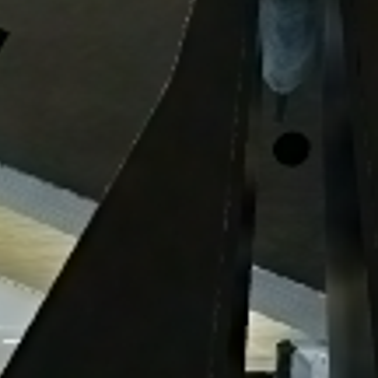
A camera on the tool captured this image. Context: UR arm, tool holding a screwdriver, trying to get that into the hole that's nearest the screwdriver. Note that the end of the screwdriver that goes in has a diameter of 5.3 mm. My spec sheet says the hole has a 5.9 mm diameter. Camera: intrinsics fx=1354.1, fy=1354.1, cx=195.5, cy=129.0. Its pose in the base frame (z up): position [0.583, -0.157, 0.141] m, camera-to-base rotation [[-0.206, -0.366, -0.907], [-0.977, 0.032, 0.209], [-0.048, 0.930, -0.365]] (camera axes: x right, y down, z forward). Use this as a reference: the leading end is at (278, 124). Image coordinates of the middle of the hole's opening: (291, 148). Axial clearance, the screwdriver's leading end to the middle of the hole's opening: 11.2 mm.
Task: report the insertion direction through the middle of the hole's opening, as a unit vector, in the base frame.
[-1.00, 0.00, 0.00]

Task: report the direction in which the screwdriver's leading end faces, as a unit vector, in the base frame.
[-0.97, 0.18, -0.14]

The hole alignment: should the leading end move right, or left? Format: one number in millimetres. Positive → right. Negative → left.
0

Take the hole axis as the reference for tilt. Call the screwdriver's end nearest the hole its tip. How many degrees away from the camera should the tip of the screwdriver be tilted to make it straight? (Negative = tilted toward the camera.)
-11°

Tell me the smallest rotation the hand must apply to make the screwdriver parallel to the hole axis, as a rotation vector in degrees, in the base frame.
[0, 8, 10]

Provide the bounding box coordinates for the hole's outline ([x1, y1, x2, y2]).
[273, 131, 310, 166]

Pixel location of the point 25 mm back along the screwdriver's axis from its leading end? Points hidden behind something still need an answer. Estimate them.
(283, 79)

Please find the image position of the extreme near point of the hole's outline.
(298, 164)

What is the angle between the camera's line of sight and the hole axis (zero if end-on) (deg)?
22

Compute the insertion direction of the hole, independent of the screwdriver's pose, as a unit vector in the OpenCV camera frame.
[0.21, 0.37, 0.91]

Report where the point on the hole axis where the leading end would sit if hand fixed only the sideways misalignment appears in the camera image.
(281, 122)

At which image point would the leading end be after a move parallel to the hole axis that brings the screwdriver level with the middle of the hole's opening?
(288, 150)

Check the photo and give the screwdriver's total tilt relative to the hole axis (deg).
13
